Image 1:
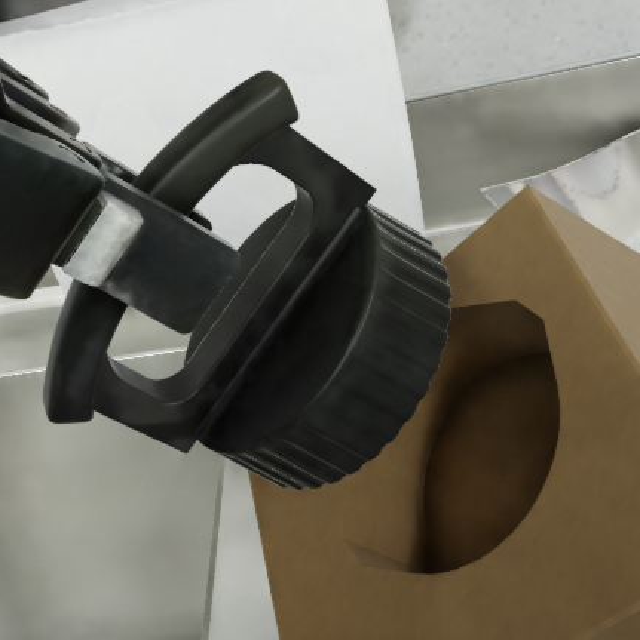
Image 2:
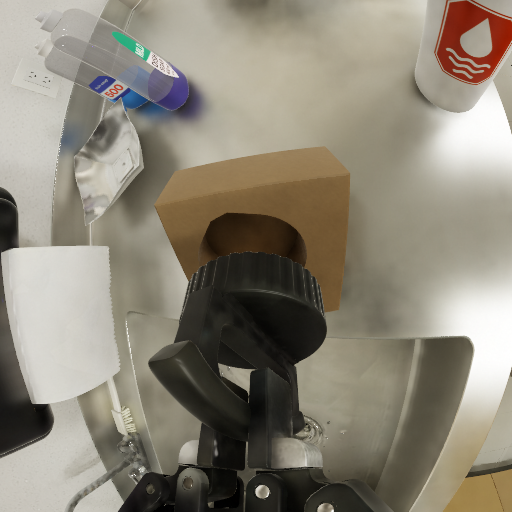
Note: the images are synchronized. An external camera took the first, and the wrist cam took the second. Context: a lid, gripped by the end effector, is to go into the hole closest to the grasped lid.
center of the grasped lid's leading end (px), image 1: [338, 353]
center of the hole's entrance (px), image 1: [438, 434]
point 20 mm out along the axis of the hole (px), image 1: [381, 407]
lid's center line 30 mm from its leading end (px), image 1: [241, 297]
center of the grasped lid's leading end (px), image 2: [253, 303]
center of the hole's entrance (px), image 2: [253, 261]
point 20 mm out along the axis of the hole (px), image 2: [254, 283]
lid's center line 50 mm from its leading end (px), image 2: [248, 398]
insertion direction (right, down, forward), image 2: [-0.03, -0.65, 0.76]
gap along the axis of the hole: 43.2 mm
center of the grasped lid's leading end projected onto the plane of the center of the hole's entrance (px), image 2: [251, 249]
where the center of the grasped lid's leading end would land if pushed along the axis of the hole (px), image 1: [466, 416]
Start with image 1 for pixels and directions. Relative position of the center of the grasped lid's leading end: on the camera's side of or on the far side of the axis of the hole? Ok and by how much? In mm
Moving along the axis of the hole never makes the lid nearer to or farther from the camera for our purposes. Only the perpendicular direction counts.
camera's side, 6.1 mm
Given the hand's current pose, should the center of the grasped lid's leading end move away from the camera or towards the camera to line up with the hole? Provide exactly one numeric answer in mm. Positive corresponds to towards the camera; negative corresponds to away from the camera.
-6.1
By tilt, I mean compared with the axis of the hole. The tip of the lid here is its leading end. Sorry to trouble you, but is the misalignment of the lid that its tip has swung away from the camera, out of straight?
No
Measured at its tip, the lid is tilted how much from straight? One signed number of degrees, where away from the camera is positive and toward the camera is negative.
-3°
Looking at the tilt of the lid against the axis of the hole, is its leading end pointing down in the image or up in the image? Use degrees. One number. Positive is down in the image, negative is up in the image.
3
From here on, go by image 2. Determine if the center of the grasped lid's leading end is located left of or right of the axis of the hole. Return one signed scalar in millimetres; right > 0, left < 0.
-0.5
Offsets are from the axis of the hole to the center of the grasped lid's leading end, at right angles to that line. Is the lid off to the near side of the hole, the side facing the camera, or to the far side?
near
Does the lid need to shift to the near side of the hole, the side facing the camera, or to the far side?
far
